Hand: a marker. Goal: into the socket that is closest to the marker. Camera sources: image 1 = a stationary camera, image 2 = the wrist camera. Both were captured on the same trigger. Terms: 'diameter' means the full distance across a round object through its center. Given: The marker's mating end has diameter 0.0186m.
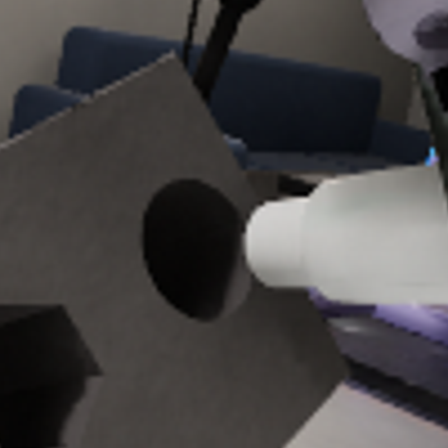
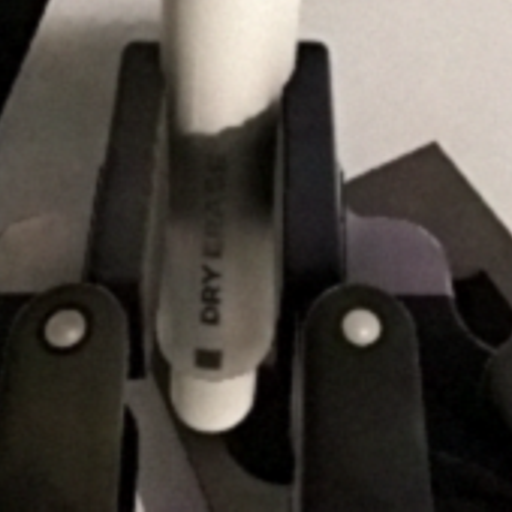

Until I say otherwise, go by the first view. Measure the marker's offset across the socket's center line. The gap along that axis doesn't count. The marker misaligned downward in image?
Yes
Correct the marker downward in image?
No
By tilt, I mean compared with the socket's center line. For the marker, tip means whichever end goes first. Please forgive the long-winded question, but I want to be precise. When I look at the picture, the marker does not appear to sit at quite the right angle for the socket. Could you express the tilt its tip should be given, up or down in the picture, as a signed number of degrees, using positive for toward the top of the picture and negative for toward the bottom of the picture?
-10°
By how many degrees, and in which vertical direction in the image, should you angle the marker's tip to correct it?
10° down
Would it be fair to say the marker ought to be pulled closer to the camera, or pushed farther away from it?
pulled
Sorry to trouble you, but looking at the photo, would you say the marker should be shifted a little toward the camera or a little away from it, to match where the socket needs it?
toward
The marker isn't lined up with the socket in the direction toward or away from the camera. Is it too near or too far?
Too far
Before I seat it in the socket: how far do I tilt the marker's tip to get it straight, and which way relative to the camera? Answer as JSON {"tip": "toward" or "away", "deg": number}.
{"tip": "toward", "deg": 3}
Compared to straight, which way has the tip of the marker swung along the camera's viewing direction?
Away from the camera
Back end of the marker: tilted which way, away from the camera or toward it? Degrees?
Toward the camera, 3°
